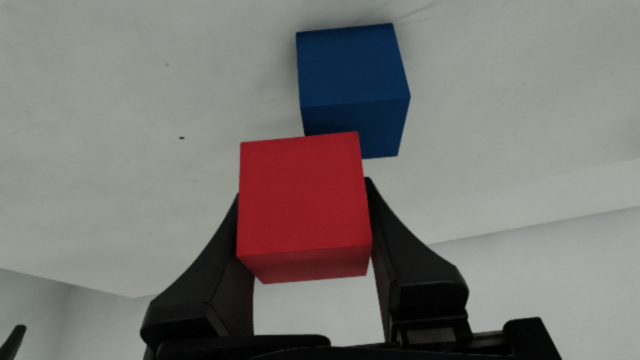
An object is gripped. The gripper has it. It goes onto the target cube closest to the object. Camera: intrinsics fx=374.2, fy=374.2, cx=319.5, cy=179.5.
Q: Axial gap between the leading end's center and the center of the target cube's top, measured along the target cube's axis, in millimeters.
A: 15.8 mm

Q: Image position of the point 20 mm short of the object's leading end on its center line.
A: (306, 202)

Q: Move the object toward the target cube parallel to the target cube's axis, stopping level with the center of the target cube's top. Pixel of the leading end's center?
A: (302, 137)

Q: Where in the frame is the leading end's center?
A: (304, 164)

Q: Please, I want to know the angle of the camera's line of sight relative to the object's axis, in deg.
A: 60.4

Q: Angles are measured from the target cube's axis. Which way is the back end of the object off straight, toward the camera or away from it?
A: Away from the camera, by 2.1°.

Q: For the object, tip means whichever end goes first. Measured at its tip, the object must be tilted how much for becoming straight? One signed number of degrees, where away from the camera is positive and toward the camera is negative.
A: +2.1°

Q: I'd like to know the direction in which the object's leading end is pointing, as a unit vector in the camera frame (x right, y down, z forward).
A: [-0.07, -0.89, 0.46]

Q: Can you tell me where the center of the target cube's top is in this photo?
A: (354, 135)

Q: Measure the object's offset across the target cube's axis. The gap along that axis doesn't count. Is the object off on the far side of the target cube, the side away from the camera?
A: No

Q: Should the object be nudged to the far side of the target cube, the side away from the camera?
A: Yes

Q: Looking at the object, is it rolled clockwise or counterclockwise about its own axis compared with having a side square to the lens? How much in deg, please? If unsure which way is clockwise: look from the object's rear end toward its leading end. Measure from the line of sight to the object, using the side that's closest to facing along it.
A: 4.0° counterclockwise
